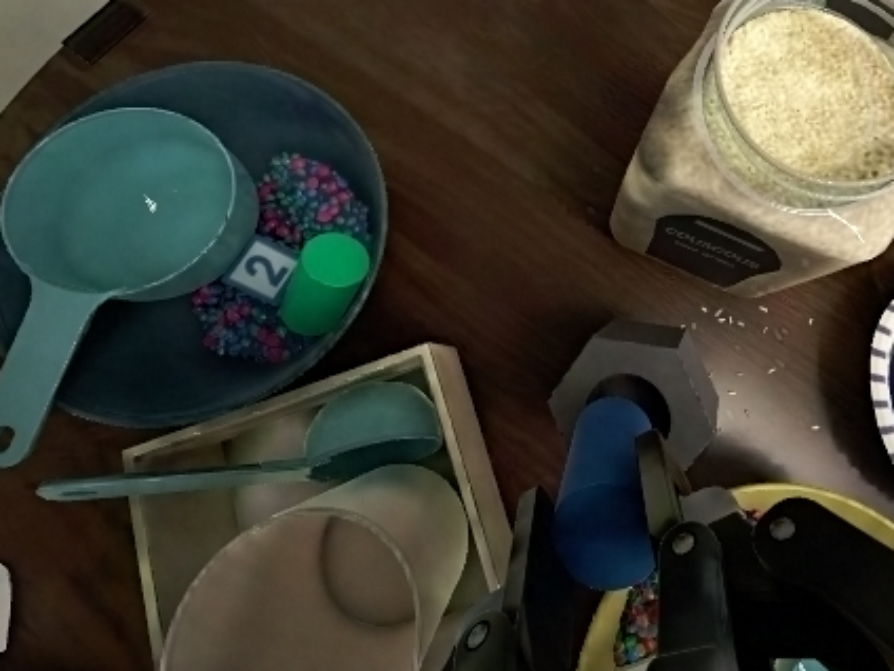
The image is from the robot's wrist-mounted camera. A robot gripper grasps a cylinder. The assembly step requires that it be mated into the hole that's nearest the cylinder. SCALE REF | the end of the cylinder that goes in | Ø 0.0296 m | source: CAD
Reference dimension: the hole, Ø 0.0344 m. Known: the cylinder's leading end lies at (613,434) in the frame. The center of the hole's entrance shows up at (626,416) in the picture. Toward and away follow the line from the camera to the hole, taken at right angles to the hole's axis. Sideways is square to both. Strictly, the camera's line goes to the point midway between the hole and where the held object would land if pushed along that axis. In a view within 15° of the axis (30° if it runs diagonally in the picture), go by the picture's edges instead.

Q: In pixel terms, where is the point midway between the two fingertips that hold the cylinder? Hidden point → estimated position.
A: (603,487)

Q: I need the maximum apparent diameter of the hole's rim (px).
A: 91 px

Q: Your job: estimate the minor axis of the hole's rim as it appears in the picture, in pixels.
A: 81 px

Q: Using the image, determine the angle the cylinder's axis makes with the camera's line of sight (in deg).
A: 25.0°

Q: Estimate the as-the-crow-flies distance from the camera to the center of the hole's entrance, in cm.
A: 20.4 cm

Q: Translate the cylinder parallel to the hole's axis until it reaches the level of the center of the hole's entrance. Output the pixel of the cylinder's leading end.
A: (618,426)

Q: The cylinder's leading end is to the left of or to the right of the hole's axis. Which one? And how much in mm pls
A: left, 1 mm

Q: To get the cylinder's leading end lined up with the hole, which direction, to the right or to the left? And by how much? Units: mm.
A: right, 1 mm

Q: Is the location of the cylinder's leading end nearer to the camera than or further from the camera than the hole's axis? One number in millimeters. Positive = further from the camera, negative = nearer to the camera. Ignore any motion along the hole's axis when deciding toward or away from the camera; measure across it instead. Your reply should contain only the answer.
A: 5

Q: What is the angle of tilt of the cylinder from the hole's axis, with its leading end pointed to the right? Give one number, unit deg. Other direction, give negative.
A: -11.2

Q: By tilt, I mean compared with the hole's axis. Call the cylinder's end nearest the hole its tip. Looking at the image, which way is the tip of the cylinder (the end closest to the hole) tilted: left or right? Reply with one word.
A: left
